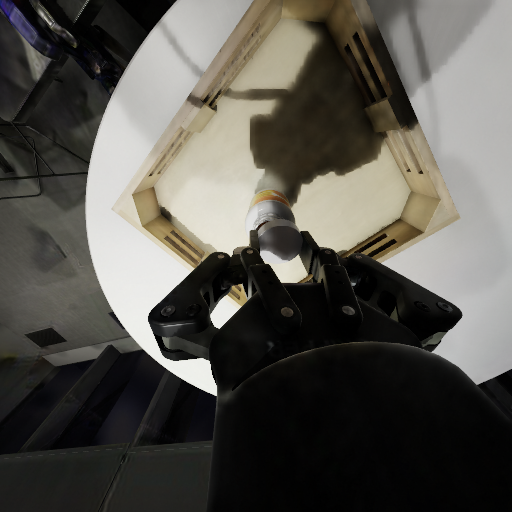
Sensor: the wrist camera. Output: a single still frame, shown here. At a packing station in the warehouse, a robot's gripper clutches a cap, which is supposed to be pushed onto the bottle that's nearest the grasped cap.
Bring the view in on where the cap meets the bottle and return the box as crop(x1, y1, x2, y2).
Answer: crop(230, 180, 330, 280)
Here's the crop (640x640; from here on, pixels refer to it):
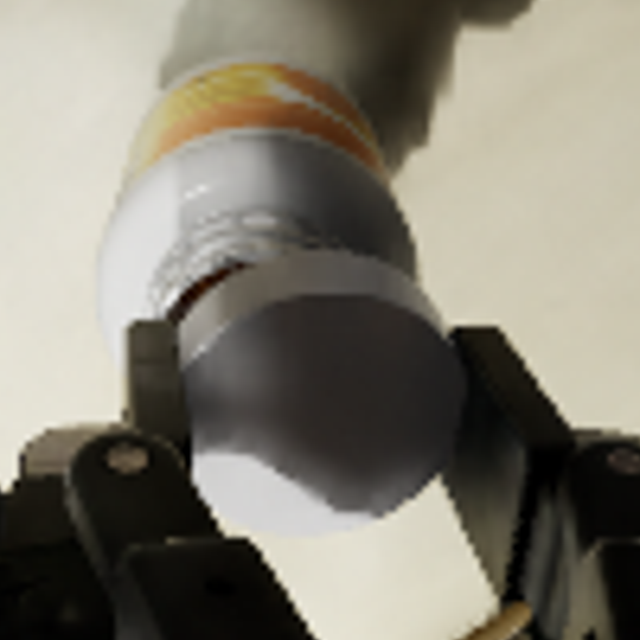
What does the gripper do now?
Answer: Tilt the cap's tail end 4° left and 9° to the near side, pivoting on its leading end. Shift the cap 7.0 mm left and 3.8 mm to the far side. Then guide it straight on.
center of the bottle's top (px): (257, 359)
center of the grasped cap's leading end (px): (307, 379)
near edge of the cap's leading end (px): (301, 249)
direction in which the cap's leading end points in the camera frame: [-0.04, -0.62, 0.78]
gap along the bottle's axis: 16.6 mm
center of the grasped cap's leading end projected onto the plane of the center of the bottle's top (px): (301, 333)
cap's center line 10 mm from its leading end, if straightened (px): (310, 410)
